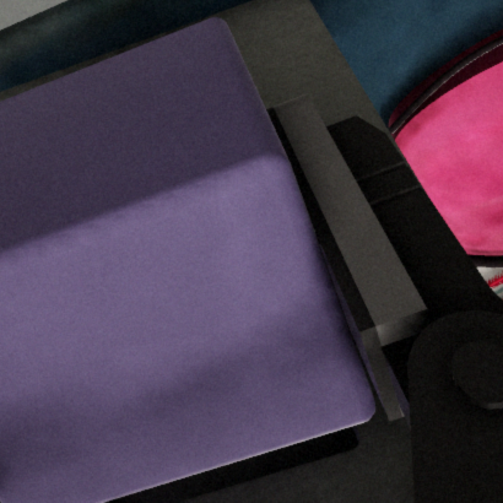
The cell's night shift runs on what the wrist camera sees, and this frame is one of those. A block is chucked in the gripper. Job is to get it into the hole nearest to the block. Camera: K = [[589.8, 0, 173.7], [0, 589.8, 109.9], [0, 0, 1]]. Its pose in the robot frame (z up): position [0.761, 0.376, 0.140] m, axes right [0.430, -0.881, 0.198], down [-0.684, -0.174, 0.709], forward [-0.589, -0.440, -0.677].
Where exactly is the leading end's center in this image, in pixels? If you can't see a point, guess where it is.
(182, 346)
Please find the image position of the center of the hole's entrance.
(175, 353)
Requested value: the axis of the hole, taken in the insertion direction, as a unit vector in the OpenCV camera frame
[0.28, 0.62, 0.73]
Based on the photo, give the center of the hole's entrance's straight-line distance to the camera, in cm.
12.8 cm
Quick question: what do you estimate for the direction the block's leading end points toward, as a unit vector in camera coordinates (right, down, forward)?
[0.37, 0.82, 0.44]
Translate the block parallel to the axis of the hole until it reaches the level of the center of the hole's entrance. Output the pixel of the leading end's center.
(205, 374)
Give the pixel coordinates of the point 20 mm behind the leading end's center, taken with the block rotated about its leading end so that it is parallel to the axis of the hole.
(147, 301)
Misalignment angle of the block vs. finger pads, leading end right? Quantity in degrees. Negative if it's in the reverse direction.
0
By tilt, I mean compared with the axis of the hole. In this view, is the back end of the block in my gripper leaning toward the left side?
Yes
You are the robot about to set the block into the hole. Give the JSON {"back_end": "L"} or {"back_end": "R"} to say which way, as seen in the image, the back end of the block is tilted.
{"back_end": "L"}
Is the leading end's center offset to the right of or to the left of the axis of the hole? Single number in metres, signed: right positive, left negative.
0.0058
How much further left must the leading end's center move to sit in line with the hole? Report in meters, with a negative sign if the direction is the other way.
0.0058
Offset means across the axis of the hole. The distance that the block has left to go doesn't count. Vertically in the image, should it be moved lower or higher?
Higher
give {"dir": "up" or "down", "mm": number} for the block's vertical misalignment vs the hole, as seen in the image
{"dir": "down", "mm": 4.4}
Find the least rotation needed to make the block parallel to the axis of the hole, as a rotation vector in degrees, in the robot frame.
[14, -15, -2]
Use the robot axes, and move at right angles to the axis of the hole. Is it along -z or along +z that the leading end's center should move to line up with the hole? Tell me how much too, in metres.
0.0056 m -z
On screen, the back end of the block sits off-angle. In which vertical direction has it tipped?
Up
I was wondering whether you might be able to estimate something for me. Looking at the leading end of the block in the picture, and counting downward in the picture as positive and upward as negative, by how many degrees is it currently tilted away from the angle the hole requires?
+20°
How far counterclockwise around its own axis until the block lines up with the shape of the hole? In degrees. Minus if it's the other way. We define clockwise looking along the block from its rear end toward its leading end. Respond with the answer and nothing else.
1
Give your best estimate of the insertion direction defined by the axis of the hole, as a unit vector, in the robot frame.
[-0.74, -0.67, 0.00]
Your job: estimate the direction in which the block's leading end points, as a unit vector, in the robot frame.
[-0.66, -0.66, 0.35]
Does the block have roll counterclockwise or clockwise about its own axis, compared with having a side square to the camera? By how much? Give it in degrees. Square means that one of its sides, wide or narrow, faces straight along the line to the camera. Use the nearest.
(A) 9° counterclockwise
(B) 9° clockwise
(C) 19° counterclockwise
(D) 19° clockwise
D
